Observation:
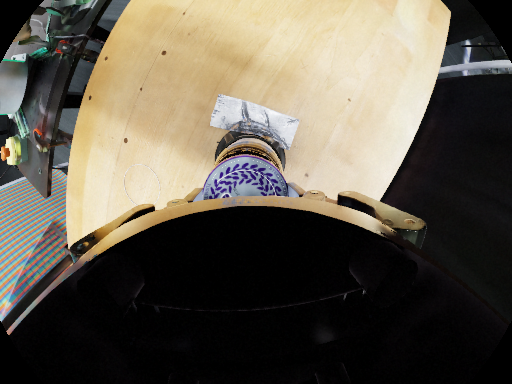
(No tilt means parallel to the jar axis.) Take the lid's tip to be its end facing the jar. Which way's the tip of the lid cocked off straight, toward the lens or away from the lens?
Away
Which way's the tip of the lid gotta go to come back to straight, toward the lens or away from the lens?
Toward
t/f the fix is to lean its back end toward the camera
false
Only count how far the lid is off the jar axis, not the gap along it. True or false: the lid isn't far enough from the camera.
False
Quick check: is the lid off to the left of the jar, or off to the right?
It's off to the right.
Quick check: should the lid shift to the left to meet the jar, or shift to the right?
It should shift to the left.
